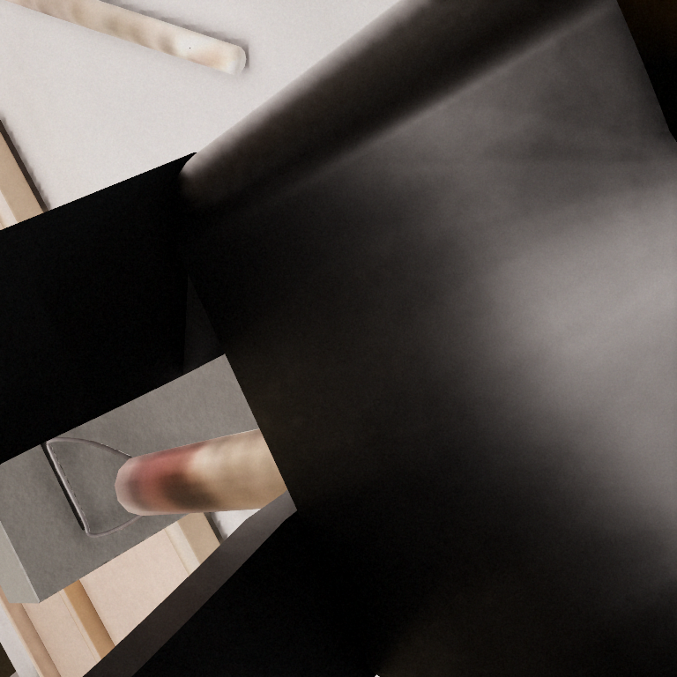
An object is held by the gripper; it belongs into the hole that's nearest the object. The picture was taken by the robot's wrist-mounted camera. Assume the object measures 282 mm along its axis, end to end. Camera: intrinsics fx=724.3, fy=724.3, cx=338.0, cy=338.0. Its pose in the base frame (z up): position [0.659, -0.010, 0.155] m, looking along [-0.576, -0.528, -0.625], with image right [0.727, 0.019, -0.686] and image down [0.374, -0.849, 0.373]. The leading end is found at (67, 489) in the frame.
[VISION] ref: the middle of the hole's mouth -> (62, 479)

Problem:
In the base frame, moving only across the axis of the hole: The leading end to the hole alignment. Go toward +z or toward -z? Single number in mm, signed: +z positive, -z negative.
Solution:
-1

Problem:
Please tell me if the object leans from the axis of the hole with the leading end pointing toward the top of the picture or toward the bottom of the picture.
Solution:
Up

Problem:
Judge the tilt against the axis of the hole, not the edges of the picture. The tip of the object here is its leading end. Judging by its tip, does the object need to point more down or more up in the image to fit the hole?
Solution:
down

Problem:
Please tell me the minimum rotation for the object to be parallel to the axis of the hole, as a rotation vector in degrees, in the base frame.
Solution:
[3, -4, 6]

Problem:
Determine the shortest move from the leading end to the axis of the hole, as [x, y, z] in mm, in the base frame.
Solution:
[-2.4, 2.7, -1.0]

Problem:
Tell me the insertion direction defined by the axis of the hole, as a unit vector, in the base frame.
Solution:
[-0.75, -0.66, 0.00]

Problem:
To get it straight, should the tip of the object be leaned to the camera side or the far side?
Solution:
Lean it 5° to the far side.

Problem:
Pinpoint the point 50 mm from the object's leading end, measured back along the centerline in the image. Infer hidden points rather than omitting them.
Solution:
(136, 478)

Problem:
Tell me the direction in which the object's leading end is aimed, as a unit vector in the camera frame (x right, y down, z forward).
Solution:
[-0.66, 0.21, 0.72]

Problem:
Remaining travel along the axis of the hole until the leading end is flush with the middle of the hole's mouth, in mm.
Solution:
3 mm

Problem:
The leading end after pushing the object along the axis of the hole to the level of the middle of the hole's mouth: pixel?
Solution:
(65, 490)

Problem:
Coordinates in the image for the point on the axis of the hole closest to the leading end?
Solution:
(64, 478)

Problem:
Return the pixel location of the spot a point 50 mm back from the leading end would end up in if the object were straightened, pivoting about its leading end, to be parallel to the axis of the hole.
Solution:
(114, 468)
